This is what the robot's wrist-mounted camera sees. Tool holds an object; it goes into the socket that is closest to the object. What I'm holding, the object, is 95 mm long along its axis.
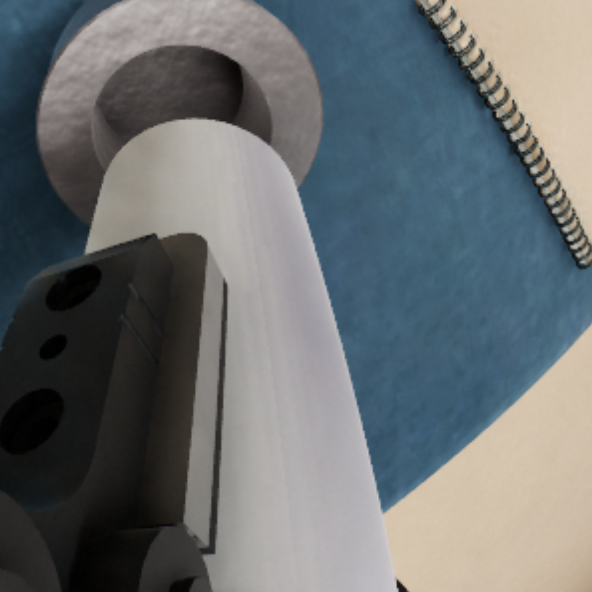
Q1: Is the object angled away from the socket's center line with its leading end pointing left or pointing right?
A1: Right
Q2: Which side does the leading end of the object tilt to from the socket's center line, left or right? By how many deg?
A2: Right, 7.3°
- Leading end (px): (200, 211)
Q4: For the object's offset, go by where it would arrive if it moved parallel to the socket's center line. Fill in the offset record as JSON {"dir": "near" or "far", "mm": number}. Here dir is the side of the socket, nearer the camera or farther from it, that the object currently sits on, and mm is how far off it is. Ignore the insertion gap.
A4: {"dir": "far", "mm": 7}
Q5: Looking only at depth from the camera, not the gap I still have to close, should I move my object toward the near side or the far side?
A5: Toward the near side.
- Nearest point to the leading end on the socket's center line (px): (199, 184)
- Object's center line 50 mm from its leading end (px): (205, 376)
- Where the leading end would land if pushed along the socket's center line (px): (185, 156)
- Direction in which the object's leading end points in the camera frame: [-0.01, -0.66, 0.75]
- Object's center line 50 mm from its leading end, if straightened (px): (244, 370)
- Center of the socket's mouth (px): (183, 133)
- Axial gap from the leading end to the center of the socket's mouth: 30 mm
